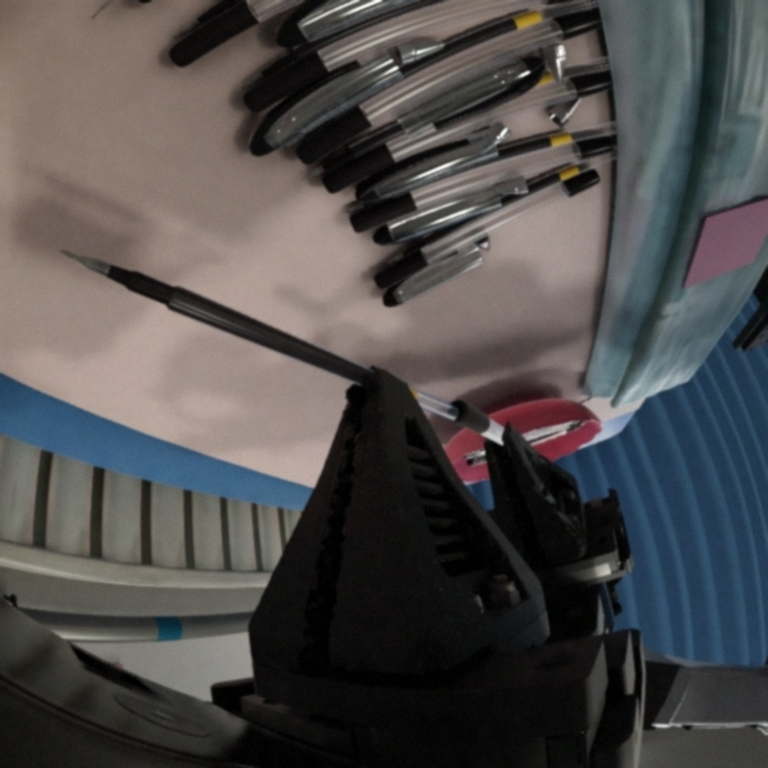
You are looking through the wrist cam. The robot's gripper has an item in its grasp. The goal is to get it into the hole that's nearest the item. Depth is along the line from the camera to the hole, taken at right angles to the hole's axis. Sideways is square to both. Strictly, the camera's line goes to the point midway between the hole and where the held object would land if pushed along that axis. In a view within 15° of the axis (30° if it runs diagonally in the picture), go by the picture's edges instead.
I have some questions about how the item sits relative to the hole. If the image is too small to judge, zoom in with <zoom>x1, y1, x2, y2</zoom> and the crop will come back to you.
<zoom>400, 370, 500, 470</zoom>
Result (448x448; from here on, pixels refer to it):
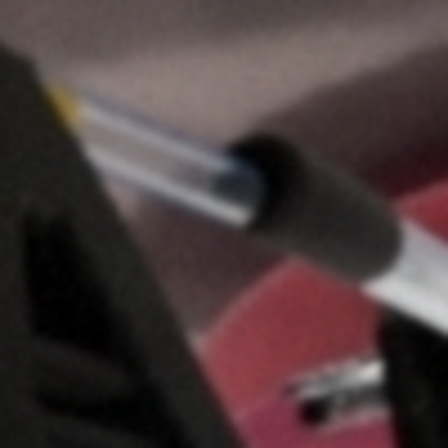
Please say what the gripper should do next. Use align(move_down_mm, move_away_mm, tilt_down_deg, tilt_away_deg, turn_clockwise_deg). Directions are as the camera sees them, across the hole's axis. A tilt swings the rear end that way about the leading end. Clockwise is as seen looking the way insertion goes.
align(-1.9, 0.2, -4, 3, 0)
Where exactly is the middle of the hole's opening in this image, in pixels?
(252, 178)
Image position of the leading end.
(236, 193)
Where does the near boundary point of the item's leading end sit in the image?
(260, 207)
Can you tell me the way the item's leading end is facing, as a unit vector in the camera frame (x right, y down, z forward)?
[0.59, 0.25, 0.77]
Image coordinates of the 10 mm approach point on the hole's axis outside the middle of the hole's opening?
(200, 146)
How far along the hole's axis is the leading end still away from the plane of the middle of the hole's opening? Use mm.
1.3 mm
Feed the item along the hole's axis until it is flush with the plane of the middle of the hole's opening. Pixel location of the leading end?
(242, 196)
